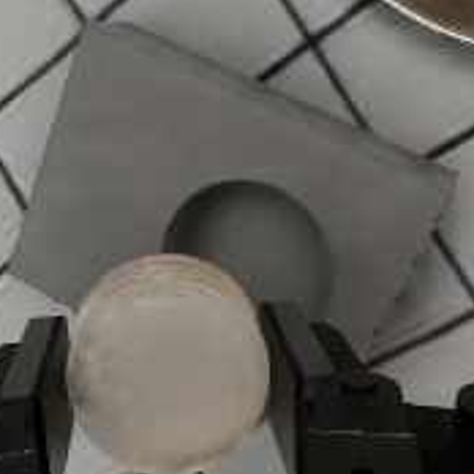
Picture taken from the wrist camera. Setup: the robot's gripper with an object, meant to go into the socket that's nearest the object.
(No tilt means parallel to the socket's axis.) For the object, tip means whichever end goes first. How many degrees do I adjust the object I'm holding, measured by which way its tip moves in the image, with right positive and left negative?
24°
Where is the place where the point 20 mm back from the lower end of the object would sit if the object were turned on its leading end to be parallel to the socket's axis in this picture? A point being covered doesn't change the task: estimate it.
(124,384)
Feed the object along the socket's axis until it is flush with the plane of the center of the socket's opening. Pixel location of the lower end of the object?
(215,298)
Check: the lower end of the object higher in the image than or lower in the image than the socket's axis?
Lower
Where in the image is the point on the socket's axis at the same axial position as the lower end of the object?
(197,314)
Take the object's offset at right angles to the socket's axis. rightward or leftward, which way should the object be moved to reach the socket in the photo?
rightward
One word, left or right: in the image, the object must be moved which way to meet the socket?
right
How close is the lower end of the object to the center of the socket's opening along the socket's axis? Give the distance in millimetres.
31 mm
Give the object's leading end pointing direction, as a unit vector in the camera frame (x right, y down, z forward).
[-0.04, -0.29, 0.96]
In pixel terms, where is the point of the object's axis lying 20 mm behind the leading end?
(168,389)
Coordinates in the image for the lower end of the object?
(166,344)
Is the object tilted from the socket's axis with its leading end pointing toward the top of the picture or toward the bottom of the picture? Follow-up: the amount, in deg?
Up, 1°
